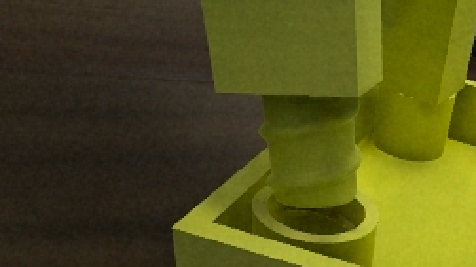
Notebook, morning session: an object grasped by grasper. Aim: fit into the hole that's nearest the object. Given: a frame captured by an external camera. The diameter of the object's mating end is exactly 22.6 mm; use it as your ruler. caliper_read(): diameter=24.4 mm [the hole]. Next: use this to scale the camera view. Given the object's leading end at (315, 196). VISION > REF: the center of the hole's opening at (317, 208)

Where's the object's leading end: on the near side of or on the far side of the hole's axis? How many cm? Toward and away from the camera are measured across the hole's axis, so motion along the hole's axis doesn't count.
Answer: 0.05 cm to the near side
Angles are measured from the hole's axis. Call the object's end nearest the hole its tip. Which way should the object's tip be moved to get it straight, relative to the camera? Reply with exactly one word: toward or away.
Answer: away
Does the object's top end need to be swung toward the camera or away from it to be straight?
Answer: The top end needs to be swung toward the camera.
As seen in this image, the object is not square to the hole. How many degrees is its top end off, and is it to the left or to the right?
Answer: 8 degrees, to the left
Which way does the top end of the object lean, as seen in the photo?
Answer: Left
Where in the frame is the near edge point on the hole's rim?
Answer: (315, 234)
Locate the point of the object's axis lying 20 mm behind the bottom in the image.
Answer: (308, 110)
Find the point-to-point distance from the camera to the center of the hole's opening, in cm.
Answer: 14.6 cm
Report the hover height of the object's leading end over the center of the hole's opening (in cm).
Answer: 0.37
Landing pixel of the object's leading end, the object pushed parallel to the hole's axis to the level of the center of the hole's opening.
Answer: (315, 208)
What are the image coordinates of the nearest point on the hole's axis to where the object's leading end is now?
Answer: (318, 195)
